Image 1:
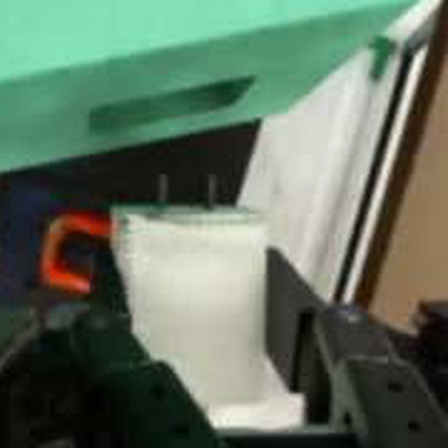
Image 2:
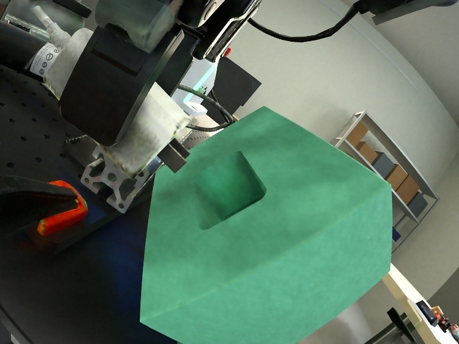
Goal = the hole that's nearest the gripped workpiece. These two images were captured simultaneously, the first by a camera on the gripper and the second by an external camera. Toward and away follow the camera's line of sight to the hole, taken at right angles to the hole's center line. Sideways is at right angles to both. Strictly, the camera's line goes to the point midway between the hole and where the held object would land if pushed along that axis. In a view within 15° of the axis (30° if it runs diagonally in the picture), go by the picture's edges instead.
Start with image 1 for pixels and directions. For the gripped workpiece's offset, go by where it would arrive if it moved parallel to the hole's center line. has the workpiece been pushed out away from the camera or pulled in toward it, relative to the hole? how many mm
pushed out away from the camera, 8 mm
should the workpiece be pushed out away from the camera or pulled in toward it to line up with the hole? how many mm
pulled in toward the camera, 8 mm
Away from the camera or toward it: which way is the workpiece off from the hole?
away
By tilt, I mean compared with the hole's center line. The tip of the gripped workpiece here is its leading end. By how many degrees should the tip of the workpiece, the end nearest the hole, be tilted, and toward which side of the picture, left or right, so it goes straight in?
14° to the left
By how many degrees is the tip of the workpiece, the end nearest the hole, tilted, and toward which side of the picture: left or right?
14° to the right
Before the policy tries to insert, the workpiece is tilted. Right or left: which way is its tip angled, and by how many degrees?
Right, 14 degrees
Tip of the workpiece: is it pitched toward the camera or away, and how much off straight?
Toward, 10°
